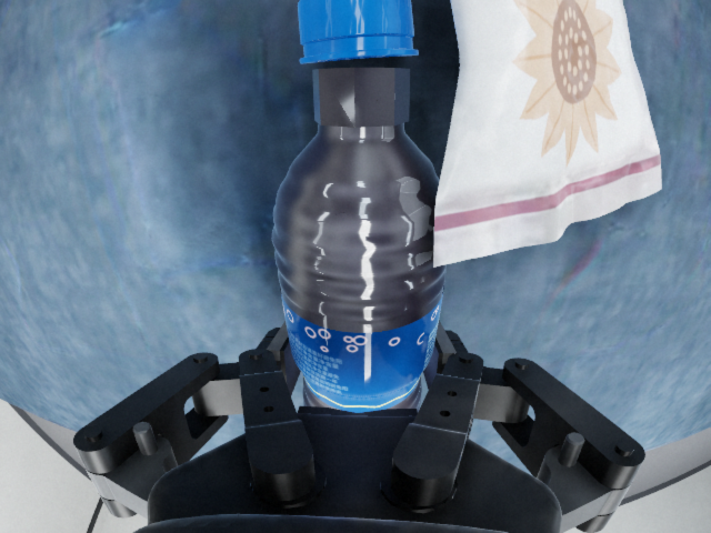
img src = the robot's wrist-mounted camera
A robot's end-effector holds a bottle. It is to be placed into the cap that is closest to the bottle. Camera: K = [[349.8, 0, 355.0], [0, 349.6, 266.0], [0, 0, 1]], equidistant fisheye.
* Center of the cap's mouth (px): (359, 57)
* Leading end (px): (360, 67)
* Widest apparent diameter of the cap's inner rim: 91 px
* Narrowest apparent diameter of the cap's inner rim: 3 px
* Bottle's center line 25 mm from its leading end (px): (361, 154)
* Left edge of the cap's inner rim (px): (313, 62)
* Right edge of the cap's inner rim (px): (404, 55)
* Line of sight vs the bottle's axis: 89 degrees
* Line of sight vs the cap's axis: 89 degrees
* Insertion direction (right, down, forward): [-0.08, -0.83, -0.55]
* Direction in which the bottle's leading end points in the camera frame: [-0.01, -0.85, -0.53]
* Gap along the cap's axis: 2.9 mm
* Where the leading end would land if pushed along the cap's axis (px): (359, 57)
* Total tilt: 4 degrees
